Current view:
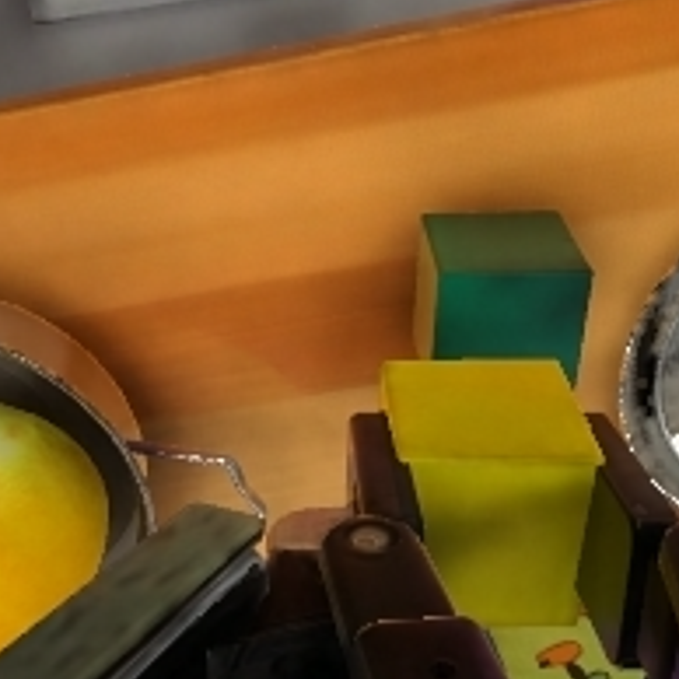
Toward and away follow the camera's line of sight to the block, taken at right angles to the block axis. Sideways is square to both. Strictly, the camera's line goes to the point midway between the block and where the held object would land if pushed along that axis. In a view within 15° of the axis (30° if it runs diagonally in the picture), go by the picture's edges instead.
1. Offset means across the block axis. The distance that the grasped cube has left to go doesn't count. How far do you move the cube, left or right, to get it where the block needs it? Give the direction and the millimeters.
13.0 mm right
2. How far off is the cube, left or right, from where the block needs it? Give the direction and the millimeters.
13.0 mm left
